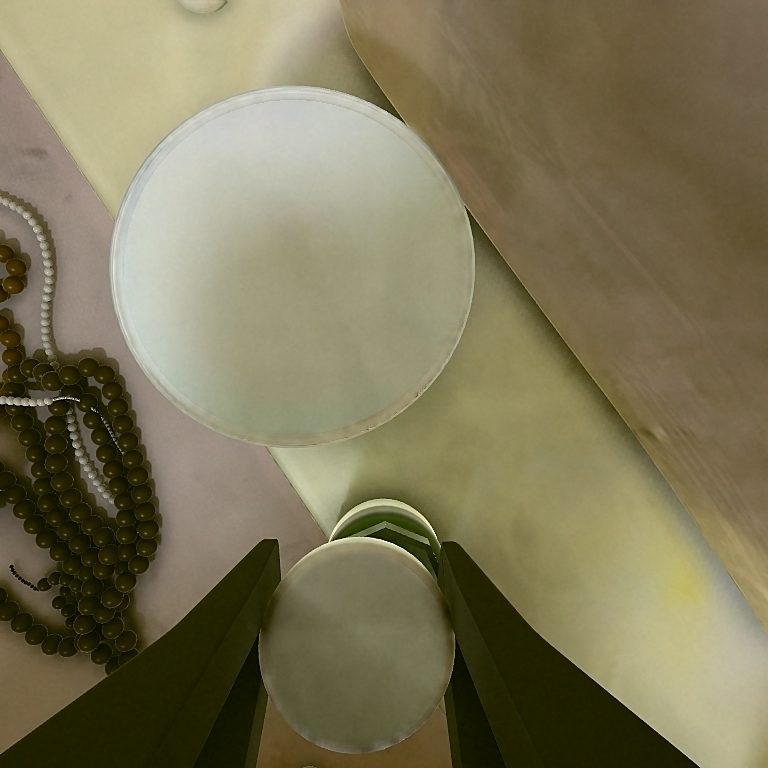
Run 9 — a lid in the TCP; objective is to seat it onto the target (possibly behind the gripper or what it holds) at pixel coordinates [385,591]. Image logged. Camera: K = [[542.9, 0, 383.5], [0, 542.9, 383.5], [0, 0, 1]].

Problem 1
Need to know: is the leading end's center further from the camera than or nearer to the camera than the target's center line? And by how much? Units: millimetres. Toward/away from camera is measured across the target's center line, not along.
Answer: 0 mm

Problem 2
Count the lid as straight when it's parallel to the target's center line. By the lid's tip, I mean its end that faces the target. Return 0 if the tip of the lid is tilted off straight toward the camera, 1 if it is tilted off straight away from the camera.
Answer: 1

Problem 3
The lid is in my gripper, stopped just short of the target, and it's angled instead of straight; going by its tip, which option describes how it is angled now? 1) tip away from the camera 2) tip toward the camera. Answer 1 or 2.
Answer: 1

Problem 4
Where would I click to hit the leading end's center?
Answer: [358, 631]

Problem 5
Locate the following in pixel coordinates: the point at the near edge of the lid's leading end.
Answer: [357, 536]

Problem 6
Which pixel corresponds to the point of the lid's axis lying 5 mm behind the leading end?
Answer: [357, 639]

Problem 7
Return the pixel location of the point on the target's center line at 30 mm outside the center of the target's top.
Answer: [391, 657]

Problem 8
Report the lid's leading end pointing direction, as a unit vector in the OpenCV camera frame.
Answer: [-0.02, 0.19, 0.98]

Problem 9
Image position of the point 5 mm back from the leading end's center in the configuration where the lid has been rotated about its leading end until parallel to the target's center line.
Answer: [357, 644]

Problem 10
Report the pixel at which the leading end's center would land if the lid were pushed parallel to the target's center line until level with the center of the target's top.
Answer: [360, 590]

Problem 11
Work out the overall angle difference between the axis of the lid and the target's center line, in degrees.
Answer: 9
